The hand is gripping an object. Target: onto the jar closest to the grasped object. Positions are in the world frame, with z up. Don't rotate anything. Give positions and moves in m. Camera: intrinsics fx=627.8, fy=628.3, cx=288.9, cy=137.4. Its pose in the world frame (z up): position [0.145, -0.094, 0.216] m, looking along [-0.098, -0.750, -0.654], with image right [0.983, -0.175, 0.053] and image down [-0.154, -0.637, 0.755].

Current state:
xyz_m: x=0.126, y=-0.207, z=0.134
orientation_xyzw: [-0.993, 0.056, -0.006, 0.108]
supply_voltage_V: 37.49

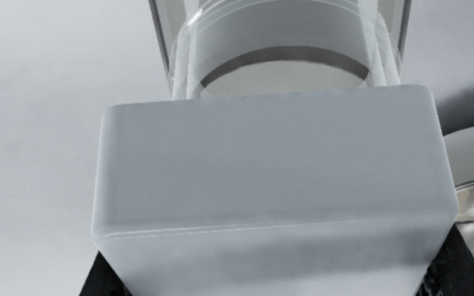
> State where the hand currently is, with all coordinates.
x=0.126, y=-0.207, z=0.134
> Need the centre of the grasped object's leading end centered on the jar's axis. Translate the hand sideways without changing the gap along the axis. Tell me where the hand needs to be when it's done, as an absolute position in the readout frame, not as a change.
x=0.130, y=-0.205, z=0.134
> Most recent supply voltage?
37.49 V
